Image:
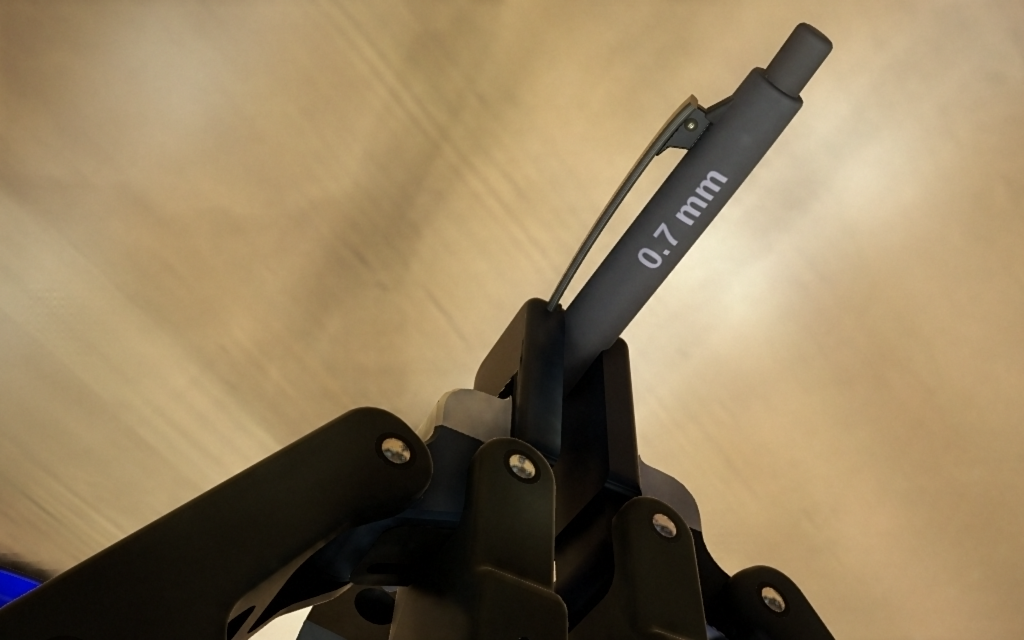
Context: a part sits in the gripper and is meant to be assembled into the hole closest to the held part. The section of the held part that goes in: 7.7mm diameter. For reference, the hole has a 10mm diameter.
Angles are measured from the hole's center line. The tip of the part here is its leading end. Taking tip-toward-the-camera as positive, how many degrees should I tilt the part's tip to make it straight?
4 degrees
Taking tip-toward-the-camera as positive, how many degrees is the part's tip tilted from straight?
-4 degrees
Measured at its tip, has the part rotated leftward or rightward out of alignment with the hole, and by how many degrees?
Leftward, 8°
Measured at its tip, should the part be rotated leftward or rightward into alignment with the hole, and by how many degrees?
Rightward, 8°
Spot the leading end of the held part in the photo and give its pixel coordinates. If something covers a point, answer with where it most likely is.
[387, 584]
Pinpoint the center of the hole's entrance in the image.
[376, 606]
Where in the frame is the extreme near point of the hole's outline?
[369, 621]
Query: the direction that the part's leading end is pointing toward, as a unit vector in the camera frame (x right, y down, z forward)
[-0.50, 0.71, 0.50]
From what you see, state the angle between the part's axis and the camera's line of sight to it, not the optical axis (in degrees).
44°
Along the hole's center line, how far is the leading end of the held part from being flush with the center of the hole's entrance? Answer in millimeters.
6.8 mm
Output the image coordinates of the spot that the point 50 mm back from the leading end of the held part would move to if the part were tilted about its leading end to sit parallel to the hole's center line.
[477, 402]
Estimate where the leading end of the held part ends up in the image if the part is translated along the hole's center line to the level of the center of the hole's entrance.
[377, 606]
